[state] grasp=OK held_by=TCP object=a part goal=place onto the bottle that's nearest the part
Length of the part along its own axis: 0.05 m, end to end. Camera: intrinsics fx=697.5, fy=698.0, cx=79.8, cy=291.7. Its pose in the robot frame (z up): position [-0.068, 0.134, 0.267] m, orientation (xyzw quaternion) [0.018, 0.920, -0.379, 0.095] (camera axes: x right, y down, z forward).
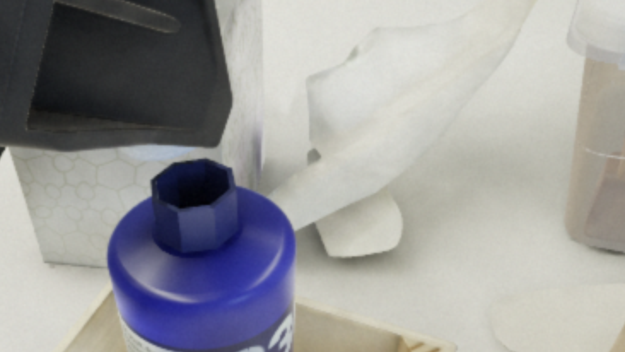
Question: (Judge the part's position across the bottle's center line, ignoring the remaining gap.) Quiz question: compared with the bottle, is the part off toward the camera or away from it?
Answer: Away from it
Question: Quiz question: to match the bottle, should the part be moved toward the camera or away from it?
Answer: Toward it
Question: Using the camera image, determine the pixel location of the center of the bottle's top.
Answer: (192, 184)
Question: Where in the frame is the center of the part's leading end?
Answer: (168, 124)
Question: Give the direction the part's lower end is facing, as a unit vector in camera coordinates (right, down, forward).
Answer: [0.34, 0.62, 0.70]
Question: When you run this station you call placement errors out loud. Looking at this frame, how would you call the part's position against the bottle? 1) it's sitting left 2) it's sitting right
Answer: 1
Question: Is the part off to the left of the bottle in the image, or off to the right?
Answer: It's off to the left.
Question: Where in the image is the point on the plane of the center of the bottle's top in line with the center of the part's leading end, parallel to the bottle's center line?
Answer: (171, 155)
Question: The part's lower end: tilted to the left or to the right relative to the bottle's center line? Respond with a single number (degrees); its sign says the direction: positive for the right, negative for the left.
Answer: +9
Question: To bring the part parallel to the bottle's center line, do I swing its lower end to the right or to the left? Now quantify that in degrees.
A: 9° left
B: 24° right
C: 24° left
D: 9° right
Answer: A
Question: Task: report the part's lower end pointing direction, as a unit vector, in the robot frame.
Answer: [-0.15, -0.06, -0.99]
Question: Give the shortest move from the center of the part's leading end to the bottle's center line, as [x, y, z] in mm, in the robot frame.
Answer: [-4.3, 13.7, 0.0]
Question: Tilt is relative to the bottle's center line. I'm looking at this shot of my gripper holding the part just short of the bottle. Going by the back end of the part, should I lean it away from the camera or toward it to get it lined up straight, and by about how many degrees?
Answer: Away from the camera, 4°
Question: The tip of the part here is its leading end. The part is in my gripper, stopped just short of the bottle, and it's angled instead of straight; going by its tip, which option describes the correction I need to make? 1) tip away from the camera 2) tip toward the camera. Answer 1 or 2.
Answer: 2
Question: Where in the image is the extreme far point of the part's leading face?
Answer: (164, 93)
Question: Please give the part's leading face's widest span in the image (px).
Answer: 111 px
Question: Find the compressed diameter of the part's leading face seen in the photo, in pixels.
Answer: 64 px
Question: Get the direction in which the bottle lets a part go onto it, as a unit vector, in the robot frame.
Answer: [0.00, 0.00, -1.00]
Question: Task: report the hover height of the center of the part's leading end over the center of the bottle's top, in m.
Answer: 0.0093 m
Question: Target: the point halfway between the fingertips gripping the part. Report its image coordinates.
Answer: (179, 104)
